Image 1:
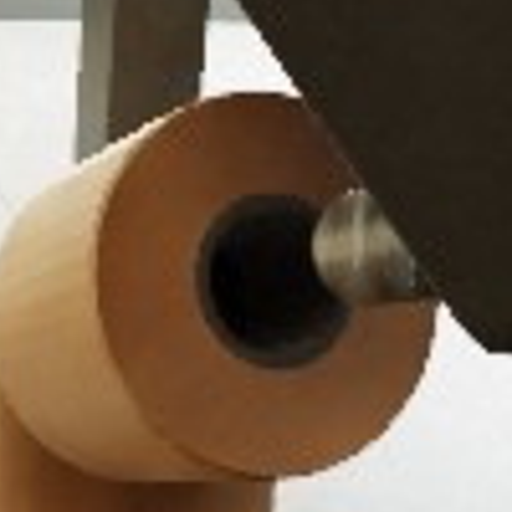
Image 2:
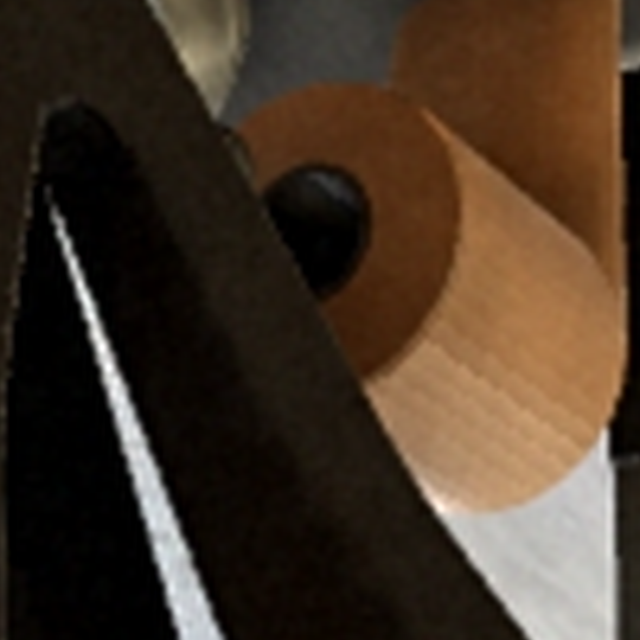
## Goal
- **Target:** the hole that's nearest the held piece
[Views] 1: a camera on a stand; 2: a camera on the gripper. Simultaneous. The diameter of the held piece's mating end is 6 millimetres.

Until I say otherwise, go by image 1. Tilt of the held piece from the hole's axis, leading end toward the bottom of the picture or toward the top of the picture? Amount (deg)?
4° up

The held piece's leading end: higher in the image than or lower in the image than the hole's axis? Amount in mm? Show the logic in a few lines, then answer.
Leading end at [348, 251], hole at [277, 281]
Gap along the axis ≈ 8.9 mm
Pushed straight in, it lands at [273, 272]
Its miss has a component of 9.2 px toward the top of the picture
Scale that way ≈ 17.41 px/mm
Offset = 9.2 / 17.41 = 0.5 mm
=> 0.5 mm higher

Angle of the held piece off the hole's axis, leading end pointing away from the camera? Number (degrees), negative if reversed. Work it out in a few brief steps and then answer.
Leading end at [348, 251]
10 mm back along its center line: [474, 231]
If it were straight, that would be at [453, 223]
The difference has a component of 19.9 px further from the camera
At about 17.35 px/mm, that's 19.9 / 17.35 = 1.1 mm
Its back end leans asin(1.1 / 10) = 6° that way, so its leading end points nearer to the camera
=> -6
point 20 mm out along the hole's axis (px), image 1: [471, 230]
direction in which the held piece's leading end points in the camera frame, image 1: [-0.73, 0.05, 0.68]
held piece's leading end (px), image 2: [226, 183]
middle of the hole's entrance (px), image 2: [303, 234]
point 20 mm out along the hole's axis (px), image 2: [112, 98]
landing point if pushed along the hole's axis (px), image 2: [306, 240]
